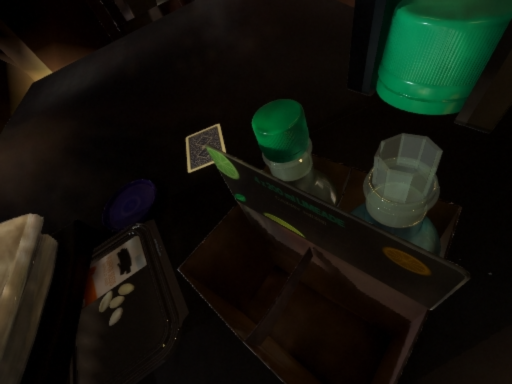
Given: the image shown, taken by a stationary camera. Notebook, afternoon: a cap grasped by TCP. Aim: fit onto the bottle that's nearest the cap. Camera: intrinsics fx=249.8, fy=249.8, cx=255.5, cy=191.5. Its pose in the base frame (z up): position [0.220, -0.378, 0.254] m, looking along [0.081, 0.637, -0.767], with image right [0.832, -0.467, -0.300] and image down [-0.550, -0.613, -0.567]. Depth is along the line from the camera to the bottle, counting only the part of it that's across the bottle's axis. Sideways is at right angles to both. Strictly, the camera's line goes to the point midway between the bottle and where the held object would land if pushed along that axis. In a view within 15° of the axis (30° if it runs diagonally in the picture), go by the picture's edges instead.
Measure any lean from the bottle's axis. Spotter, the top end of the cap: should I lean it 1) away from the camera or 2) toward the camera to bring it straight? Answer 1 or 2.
2
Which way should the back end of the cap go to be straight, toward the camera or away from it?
Toward the camera, by 8°.
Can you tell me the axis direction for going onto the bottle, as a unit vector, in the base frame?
[0.00, 0.00, -1.00]
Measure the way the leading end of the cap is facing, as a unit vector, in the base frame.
[-0.18, 0.03, -0.98]
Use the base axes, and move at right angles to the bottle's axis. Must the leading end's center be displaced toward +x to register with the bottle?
No
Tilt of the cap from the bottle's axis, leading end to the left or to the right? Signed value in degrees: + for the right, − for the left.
-7
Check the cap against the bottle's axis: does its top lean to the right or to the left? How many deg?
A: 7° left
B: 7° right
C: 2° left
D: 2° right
B
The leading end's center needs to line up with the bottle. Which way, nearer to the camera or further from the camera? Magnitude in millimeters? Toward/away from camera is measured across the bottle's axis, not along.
Nearer, 2 mm
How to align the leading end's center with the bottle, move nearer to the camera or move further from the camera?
Nearer
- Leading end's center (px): (425, 89)
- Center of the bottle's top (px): (407, 153)
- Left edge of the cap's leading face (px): (376, 84)
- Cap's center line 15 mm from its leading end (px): (449, 26)
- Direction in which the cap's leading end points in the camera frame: [0.14, 0.64, 0.76]
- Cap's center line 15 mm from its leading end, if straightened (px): (439, 30)
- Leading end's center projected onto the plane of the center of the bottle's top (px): (409, 149)
